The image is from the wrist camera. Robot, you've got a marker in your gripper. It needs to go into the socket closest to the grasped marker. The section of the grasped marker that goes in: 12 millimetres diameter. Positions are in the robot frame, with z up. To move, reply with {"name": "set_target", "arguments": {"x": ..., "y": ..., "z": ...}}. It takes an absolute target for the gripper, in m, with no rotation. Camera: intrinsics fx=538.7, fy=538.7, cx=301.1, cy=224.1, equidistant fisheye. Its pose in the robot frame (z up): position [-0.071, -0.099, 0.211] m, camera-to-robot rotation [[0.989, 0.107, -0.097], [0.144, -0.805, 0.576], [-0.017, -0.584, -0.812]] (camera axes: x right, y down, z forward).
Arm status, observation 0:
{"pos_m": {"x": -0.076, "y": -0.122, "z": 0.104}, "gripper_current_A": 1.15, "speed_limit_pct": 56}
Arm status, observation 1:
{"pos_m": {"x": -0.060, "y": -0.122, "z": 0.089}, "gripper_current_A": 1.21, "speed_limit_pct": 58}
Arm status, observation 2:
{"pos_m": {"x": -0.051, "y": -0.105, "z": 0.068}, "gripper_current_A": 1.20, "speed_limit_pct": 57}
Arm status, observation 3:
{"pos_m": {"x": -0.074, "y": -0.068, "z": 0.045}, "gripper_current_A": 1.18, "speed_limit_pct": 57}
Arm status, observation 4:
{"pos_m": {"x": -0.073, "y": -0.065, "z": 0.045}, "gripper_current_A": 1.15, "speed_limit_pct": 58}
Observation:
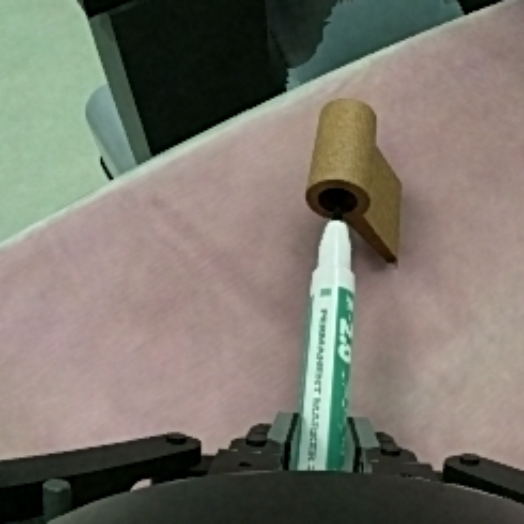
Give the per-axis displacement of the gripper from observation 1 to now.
{"x": -0.013, "y": 0.057, "z": -0.044}
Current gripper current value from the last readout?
1.15 A
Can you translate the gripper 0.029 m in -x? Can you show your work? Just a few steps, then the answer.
Now at {"x": -0.073, "y": -0.065, "z": 0.045}
Move by {"x": -0.029, "y": 0.000, "z": 0.000}
x: -0.073 - 0.029 = -0.102
y: -0.065 + 0.000 = -0.065
z: 0.045 + 0.000 = 0.045
Final answer: {"name": "set_target", "arguments": {"x": -0.102, "y": -0.065, "z": 0.045}}
